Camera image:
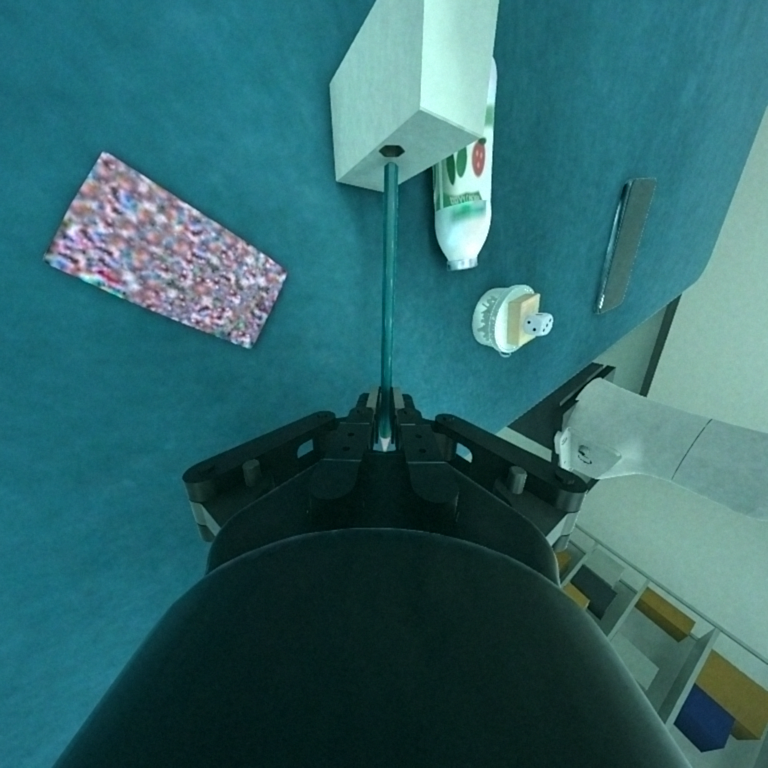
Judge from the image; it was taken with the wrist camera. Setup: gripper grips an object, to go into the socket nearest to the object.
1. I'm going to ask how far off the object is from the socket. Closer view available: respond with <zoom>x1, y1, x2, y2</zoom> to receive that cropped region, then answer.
<zoom>350, 140, 450, 240</zoom>
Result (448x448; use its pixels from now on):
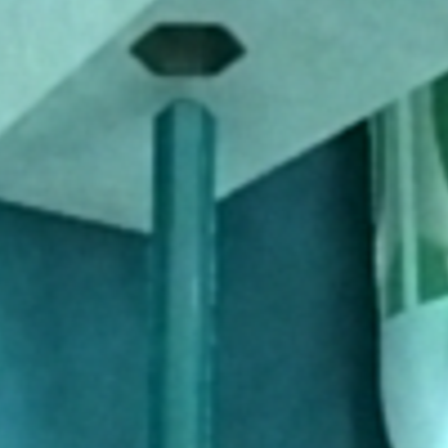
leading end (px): (185, 114)
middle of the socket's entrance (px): (187, 50)
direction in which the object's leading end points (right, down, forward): [0.02, -0.95, -0.31]
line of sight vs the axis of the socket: 68°
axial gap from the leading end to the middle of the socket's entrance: 3.4 mm
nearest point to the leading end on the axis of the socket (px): (187, 91)
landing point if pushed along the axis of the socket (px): (185, 76)

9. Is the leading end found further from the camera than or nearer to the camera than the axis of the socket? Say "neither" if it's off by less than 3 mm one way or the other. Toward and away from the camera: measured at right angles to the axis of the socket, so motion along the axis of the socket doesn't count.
further

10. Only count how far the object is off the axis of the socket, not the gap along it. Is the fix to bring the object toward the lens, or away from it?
Toward the lens, 5.5 mm.

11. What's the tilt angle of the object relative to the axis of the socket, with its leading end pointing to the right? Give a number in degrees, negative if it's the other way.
1
